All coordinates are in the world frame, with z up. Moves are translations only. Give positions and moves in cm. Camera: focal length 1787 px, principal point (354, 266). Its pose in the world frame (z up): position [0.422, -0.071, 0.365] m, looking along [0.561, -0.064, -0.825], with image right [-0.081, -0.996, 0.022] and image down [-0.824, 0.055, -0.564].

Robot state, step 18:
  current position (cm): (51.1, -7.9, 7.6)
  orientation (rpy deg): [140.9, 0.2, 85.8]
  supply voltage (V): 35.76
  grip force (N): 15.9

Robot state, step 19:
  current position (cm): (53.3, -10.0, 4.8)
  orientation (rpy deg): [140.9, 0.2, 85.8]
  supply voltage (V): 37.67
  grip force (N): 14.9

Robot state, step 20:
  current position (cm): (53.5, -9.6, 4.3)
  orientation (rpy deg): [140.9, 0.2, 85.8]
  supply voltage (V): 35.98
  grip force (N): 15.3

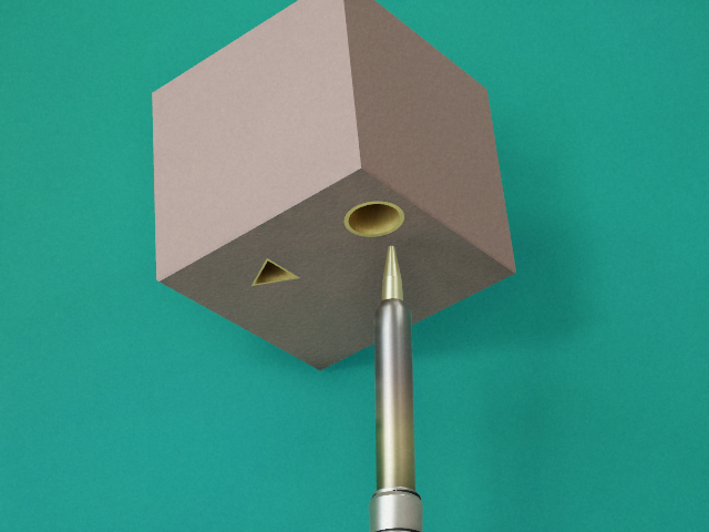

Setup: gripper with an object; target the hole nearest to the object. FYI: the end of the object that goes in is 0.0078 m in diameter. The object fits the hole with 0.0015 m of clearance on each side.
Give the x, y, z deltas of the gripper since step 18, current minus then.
(2.4, -1.7, -3.3)

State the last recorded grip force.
15.3 N

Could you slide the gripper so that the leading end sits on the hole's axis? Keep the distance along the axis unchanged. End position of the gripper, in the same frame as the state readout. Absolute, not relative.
(53.5, -9.2, 4.8)
